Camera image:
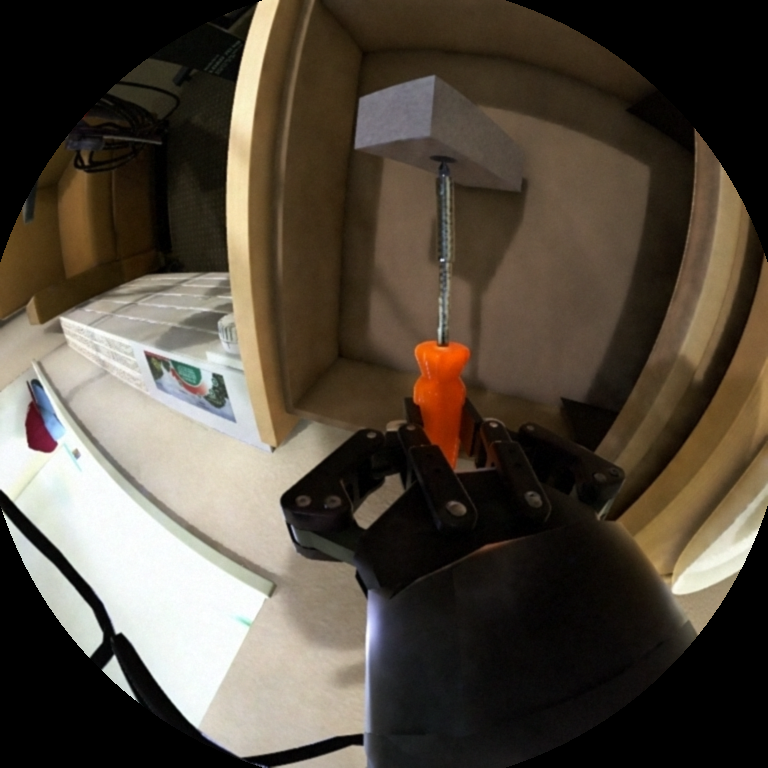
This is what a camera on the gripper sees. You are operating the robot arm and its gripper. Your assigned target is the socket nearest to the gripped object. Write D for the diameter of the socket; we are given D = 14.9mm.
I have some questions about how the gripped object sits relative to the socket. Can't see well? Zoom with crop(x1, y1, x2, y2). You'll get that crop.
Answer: crop(400, 130, 500, 230)
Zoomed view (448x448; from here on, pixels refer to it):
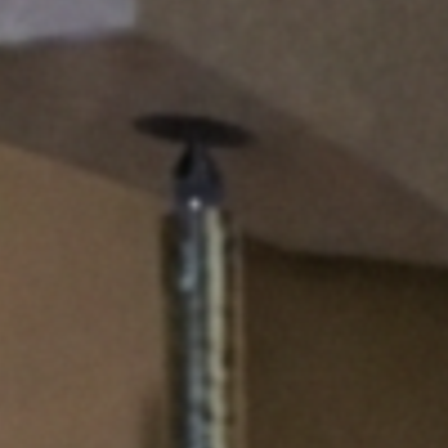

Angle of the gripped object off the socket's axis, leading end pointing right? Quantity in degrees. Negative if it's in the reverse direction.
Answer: -7

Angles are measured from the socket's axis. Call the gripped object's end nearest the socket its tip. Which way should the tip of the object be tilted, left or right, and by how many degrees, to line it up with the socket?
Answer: Right, 7 degrees

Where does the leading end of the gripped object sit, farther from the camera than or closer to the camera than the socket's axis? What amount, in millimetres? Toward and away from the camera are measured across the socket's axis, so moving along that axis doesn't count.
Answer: Can't tell exactly from this view: somewhere between 1.0 mm farther and 11.0 mm farther. I'd look again from closer, or from another side.

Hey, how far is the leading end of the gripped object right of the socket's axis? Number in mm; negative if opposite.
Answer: 0.2

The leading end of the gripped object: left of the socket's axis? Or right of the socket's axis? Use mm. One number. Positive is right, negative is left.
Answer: 0.2

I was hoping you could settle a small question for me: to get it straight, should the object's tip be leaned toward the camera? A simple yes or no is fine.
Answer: Yes

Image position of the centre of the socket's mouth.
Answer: x=194, y=131

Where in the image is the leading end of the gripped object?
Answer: x=195, y=139

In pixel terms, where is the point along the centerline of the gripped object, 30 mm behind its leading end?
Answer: x=202, y=362

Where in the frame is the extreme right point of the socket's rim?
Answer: x=257, y=140

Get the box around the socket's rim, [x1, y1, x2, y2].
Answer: [130, 114, 257, 147]

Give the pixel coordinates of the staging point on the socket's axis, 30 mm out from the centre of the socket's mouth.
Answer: x=169, y=362

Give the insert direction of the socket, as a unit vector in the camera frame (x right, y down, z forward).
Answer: [0.08, -0.84, -0.54]

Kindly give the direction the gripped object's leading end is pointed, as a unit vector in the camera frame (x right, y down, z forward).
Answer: [-0.01, -0.93, -0.37]

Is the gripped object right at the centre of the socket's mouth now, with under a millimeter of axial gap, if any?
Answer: Yes

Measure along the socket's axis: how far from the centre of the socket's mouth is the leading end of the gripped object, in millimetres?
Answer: 0.3 mm

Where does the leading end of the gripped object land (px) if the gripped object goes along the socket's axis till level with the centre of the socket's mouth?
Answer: x=195, y=137

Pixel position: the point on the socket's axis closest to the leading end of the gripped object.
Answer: x=194, y=133

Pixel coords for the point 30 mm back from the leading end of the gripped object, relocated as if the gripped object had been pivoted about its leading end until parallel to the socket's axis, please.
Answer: x=171, y=366

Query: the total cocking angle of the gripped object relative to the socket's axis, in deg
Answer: 12 degrees
